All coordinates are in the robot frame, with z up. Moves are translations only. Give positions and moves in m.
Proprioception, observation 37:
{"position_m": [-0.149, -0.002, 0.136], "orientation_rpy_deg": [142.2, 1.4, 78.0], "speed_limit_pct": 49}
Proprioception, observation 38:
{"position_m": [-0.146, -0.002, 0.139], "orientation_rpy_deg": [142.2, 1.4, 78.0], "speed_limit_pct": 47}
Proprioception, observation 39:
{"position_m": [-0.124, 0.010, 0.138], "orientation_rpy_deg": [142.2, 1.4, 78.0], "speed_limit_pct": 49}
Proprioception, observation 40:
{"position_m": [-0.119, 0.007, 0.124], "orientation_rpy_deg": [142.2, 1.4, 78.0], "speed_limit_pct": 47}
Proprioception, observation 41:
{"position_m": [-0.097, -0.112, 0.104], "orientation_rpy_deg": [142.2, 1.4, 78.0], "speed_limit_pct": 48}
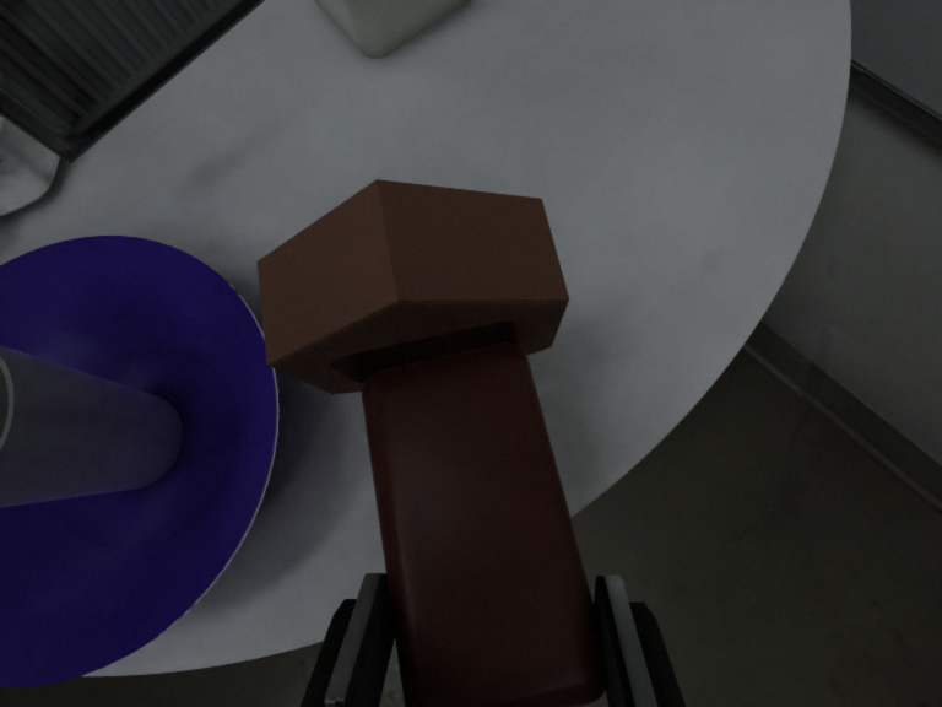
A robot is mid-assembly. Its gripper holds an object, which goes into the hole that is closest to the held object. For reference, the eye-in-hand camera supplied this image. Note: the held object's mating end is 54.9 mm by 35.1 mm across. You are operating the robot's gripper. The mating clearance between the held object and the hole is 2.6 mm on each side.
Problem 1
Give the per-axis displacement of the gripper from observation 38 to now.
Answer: [0.049, -0.110, -0.035]
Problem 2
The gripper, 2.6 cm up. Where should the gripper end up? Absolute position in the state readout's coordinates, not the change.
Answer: [-0.097, -0.112, 0.130]
